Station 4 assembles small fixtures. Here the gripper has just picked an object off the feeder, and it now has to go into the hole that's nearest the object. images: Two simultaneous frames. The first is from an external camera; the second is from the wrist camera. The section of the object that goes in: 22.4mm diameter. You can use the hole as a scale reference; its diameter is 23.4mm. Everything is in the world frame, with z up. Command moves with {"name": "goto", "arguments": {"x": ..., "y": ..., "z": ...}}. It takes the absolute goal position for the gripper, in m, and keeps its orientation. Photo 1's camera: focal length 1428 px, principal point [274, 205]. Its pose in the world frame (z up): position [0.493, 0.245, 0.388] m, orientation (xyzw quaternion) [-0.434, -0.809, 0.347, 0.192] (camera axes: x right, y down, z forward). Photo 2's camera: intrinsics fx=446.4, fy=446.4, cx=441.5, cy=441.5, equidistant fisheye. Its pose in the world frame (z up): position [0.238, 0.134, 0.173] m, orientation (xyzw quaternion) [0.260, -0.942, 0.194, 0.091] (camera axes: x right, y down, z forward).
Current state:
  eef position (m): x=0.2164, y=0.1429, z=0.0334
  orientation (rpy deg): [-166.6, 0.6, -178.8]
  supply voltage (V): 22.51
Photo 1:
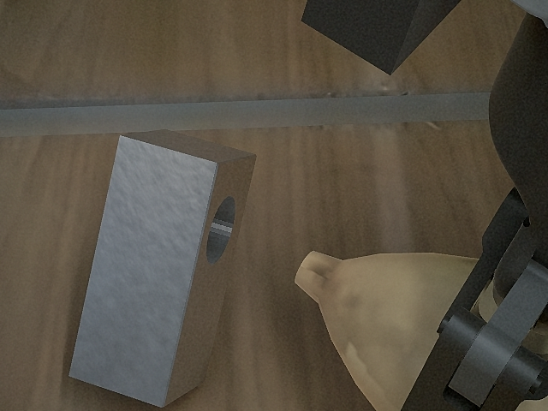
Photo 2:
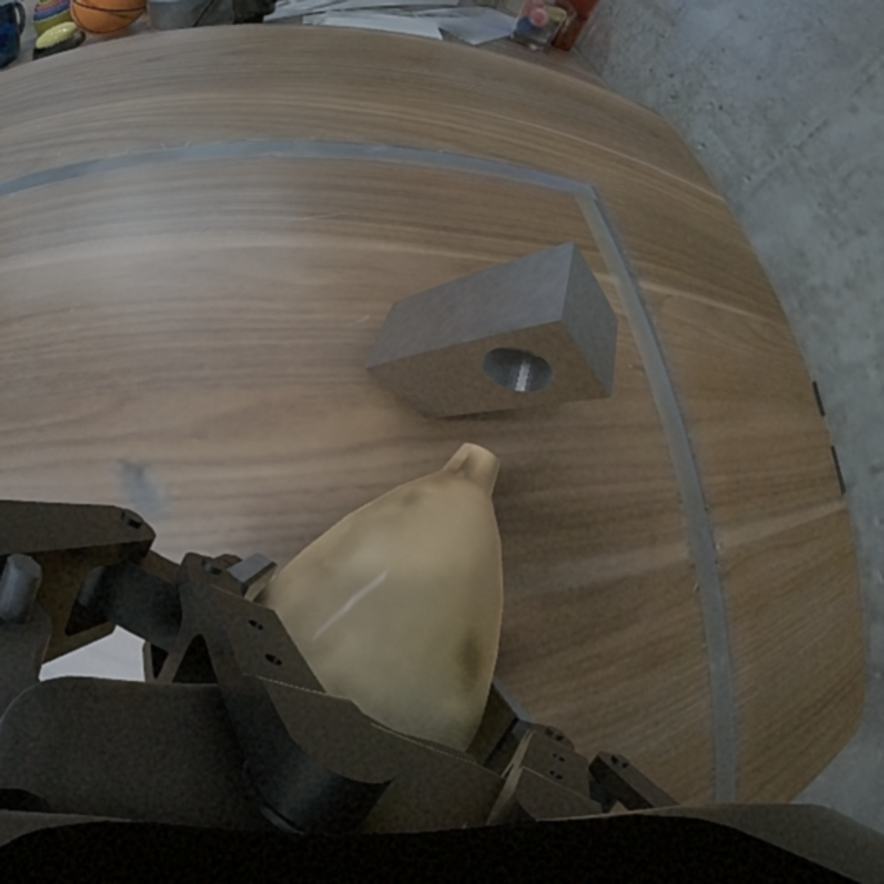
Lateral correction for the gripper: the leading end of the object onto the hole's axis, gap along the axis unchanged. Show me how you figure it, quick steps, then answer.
Now at x=0.2164, y=0.1429, z=0.0334
Move by x=-0.0035, y=-0.0007, z=0.0012
x: 0.2164 - 0.0035 = 0.2129
y: 0.1429 - 0.0007 = 0.1422
z: 0.0334 + 0.0012 = 0.0346
Answer: {"name": "goto", "arguments": {"x": 0.2129, "y": 0.1422, "z": 0.0346}}

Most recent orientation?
[-166.6, 0.6, -178.8]
